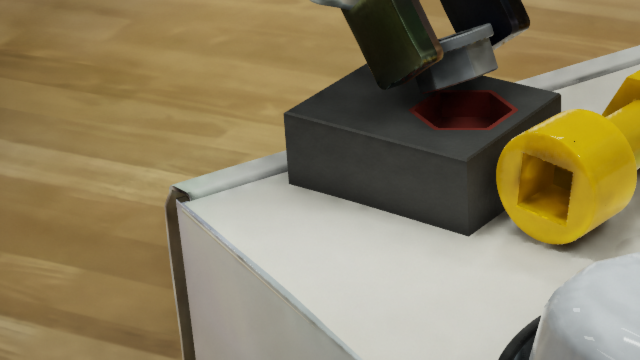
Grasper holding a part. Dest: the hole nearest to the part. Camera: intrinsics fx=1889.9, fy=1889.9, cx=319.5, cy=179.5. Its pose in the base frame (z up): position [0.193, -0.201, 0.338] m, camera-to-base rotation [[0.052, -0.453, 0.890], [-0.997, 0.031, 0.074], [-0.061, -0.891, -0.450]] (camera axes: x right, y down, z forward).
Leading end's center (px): [459, 81]
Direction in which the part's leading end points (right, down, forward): [0.32, 0.94, 0.07]
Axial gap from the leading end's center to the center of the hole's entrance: 6 mm
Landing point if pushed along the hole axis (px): [460, 104]
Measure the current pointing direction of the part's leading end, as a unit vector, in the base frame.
[-0.35, -0.29, -0.89]
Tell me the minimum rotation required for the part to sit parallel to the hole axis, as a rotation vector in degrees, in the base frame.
[17, -21, 0]
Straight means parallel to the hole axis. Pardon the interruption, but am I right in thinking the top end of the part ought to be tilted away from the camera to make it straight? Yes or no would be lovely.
No
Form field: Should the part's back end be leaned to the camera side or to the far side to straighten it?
The back end should be leaned 21° to the camera side.
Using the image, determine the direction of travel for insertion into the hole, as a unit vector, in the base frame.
[0.00, 0.00, -1.00]
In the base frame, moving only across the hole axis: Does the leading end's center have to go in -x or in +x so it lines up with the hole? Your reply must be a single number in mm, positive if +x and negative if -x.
-4
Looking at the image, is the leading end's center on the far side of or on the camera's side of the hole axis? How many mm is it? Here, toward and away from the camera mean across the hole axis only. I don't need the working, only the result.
4 mm to the far side
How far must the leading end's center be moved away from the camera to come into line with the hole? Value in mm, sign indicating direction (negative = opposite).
-4
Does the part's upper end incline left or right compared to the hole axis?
Left
